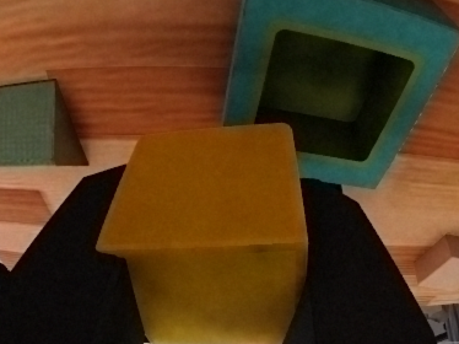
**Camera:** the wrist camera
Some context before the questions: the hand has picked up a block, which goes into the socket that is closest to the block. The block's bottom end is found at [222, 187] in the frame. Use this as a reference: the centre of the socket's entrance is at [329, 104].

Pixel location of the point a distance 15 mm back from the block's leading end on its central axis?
[217, 241]
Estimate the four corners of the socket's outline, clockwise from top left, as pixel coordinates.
[277, 27], [417, 62], [364, 162], [249, 144]
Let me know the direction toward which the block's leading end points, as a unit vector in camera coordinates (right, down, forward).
[0.03, -0.68, 0.73]
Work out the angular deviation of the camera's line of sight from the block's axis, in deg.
40
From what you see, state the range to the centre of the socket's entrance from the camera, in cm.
9.2 cm
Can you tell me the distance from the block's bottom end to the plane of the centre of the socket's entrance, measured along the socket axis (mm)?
22.7
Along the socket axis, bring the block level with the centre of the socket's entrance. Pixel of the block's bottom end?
[228, 118]
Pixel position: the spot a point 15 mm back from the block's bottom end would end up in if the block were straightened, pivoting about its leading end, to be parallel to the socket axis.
[217, 249]
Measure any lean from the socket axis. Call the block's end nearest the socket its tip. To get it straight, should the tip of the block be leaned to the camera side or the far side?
Lean it 8° to the camera side.
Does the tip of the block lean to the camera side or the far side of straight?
It leans to the far side, by 8°.
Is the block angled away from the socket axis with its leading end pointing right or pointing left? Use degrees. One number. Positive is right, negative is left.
-1
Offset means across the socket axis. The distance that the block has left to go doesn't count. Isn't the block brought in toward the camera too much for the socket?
No
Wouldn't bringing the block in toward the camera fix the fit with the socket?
Yes
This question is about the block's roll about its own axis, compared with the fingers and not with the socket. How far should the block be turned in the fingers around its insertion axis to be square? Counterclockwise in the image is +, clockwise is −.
-11°
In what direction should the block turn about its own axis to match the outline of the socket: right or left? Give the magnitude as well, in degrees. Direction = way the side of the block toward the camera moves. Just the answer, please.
16° right
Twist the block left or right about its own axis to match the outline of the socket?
right
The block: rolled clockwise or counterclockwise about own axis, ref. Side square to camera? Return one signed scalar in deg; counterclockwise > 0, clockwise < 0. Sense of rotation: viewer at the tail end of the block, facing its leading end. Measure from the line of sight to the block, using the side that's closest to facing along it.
+12
